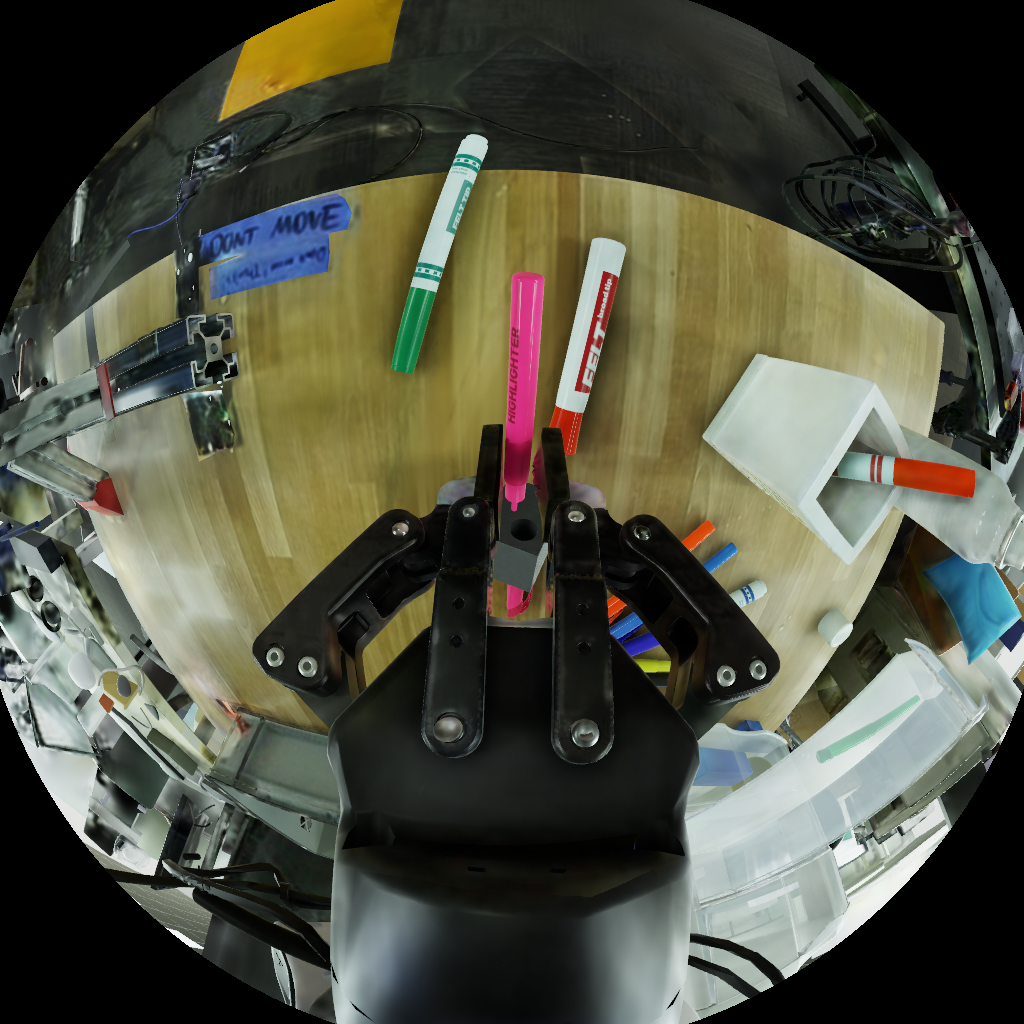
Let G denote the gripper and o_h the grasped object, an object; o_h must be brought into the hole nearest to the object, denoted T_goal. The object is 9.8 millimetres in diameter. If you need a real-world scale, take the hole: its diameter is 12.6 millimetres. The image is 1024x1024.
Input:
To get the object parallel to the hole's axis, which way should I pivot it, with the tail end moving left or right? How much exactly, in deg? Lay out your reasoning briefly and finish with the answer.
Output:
Leading end at (514, 510)
50 mm back along its center line: (520, 414)
If it were straight, that would be at (523, 414)
The difference has a component of 3.7 px left
At about 2.97 px/mm, that's 3.7 / 2.97 = 1.2 mm
Its tail end leans asin(1.2 / 50) = 1° that way, so its leading end points right
So: right, 1 deg
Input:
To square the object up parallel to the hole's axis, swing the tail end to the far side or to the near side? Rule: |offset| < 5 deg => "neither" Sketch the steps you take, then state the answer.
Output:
Leading end at (514, 510)
50 mm back along its center line: (520, 414)
If it were straight, that would be at (523, 414)
The difference has a component of 0.6 px to the near side
At about 1.67 px/mm, that's 0.6 / 1.67 = 0.4 mm
Its tail end leans asin(0.4 / 50) = 0° that way
So: neither
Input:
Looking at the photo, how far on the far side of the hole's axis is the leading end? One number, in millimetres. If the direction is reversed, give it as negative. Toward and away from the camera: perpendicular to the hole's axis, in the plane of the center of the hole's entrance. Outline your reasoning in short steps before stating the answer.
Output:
Leading end at (514, 510), hole at (523, 529)
Gap along the axis ≈ 10.5 mm
Pushed straight in, it lands at (512, 525)
Its miss has a component of 2.8 px to the far side
Scale that way ≈ 1.74 px/mm
Offset = 2.8 / 1.74 = 1.6 mm
So: +1.6
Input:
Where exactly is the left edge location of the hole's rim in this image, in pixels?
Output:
(509, 527)
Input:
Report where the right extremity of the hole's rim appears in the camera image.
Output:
(537, 531)
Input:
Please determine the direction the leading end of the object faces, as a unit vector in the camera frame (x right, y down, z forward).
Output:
[-0.04, 0.64, 0.77]
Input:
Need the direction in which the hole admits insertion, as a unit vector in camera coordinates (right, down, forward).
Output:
[-0.06, 0.64, 0.76]
